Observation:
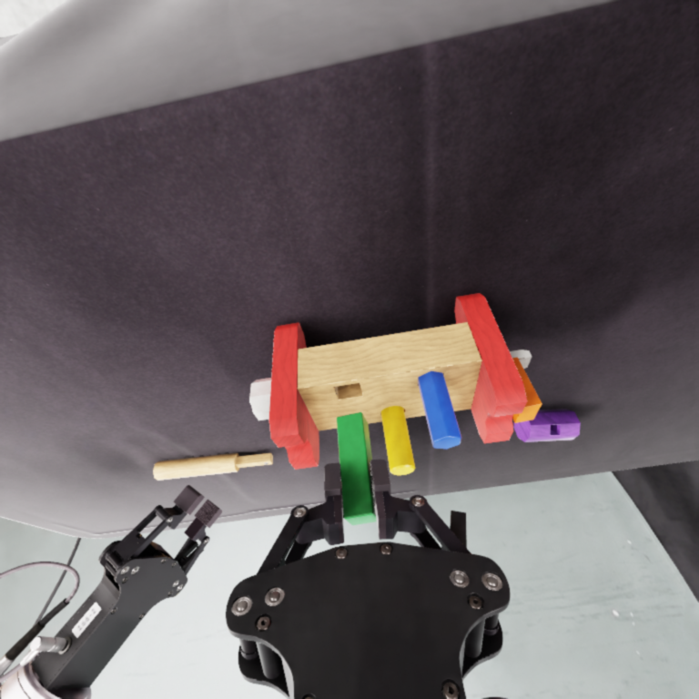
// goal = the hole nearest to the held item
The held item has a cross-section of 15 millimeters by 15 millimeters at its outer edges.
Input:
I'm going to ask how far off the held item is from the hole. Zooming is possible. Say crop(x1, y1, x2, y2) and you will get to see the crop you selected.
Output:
crop(240, 370, 430, 560)
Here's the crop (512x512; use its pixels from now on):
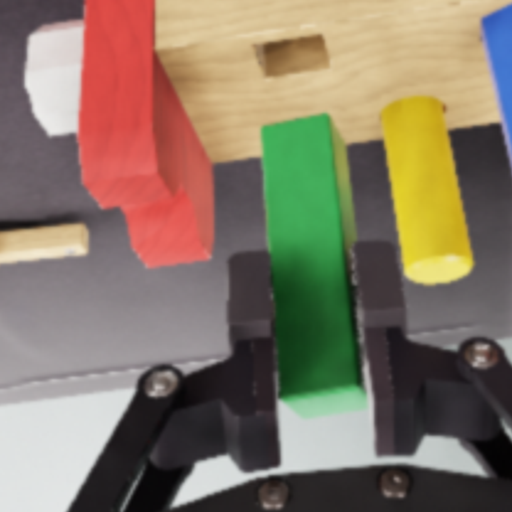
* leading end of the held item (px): (303, 132)
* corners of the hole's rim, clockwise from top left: (253, 45), (323, 34), (332, 70), (265, 80)
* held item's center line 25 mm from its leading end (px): (314, 247)
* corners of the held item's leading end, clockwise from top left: (258, 123), (328, 109), (345, 141), (279, 154)
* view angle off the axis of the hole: 58.4°
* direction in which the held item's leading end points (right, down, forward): [-0.08, -0.77, 0.63]
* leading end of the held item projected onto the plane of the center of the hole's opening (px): (295, 52)

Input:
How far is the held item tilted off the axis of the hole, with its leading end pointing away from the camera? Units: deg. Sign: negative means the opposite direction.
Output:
0.7

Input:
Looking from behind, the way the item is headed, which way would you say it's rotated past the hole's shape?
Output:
Counterclockwise.

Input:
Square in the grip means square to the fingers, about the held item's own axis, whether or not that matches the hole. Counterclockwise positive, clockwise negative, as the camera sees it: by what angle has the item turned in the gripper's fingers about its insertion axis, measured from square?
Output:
14.5°

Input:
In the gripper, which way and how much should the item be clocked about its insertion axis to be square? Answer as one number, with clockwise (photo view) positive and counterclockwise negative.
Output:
14.5°

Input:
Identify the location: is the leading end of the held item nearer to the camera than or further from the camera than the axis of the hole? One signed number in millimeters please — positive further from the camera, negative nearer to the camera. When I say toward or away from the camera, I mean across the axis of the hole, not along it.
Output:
-2.4

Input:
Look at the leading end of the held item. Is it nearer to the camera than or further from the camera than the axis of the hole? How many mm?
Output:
2.4 mm nearer
